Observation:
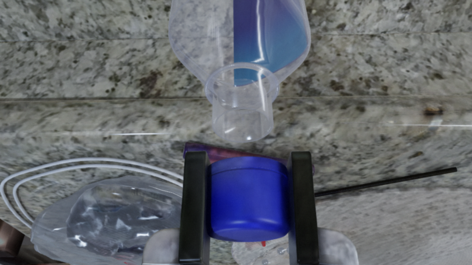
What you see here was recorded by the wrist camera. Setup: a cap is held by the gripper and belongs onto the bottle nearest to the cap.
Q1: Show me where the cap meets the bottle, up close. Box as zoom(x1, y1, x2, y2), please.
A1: zoom(170, 85, 350, 265)
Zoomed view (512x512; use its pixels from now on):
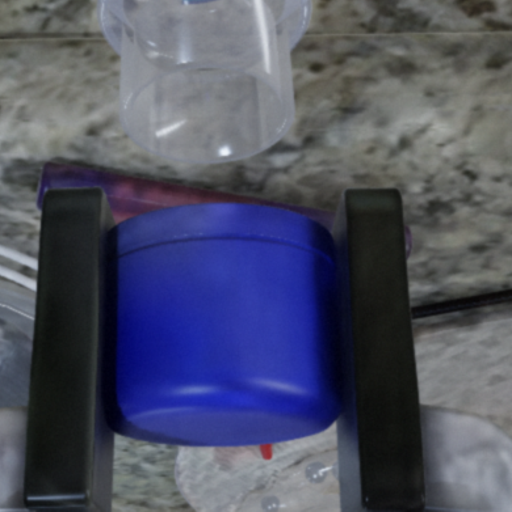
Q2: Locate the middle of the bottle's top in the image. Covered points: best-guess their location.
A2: x=207, y=115
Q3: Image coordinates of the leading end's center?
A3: x=216, y=247
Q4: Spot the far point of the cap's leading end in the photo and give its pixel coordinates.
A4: x=216, y=284
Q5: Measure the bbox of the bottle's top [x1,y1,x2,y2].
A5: [119, 59, 295, 164]
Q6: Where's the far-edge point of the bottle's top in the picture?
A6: x=208, y=164
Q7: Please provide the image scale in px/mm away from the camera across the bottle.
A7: 4.1
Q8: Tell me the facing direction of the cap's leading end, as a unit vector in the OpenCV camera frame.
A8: [-0.01, -0.89, 0.45]
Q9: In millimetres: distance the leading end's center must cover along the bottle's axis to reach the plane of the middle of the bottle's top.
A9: 21.1 mm
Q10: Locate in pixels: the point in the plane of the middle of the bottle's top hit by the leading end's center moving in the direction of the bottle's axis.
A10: x=213, y=117
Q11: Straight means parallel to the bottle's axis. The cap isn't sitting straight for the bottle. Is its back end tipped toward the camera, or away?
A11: Away
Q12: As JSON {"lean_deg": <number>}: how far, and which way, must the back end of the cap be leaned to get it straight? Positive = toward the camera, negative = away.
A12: {"lean_deg": 8}
